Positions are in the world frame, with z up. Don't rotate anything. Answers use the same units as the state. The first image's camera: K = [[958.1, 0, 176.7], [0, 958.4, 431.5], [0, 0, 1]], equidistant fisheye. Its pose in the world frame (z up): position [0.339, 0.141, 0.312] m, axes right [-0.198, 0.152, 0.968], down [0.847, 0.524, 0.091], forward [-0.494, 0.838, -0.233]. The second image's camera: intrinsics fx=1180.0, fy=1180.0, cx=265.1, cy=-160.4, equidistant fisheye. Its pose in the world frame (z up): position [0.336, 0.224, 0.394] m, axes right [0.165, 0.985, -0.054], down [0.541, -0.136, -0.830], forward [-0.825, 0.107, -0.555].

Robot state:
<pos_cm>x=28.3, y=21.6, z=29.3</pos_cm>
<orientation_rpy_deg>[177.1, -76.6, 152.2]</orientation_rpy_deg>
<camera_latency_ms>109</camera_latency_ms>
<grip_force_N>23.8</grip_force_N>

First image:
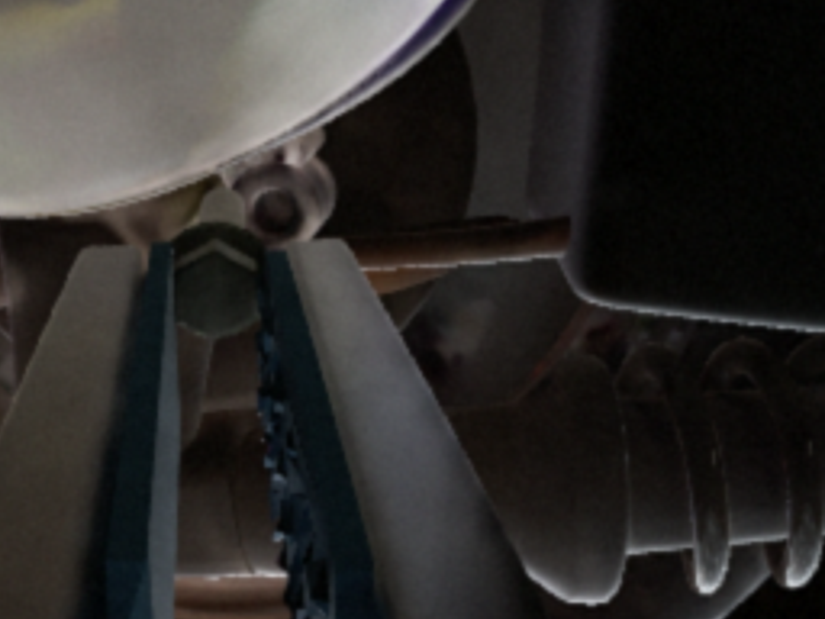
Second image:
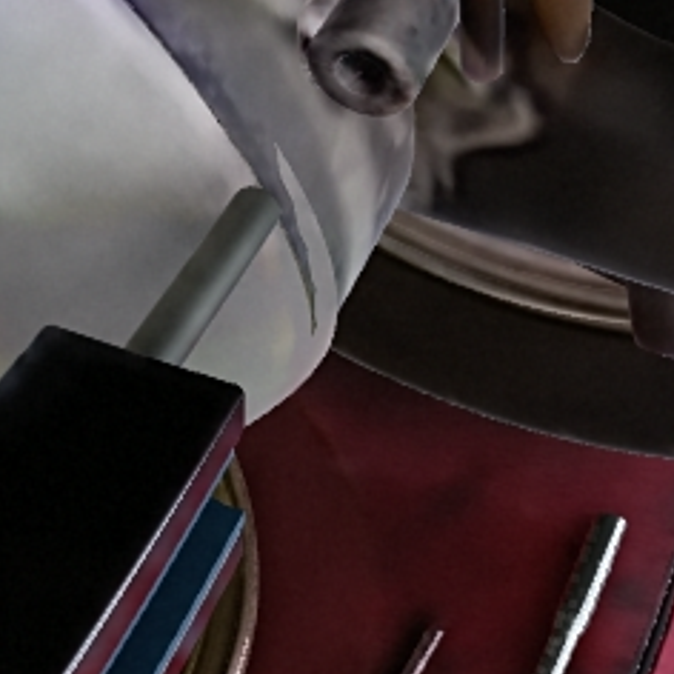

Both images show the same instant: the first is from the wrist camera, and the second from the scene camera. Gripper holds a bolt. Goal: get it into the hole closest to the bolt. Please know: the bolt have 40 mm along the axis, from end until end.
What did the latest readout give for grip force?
23.8 N
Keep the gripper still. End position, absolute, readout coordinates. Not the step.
x=28.3, y=21.6, z=29.3
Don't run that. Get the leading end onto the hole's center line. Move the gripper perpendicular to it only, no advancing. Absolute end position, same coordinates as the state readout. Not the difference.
x=28.5, y=21.9, z=29.6
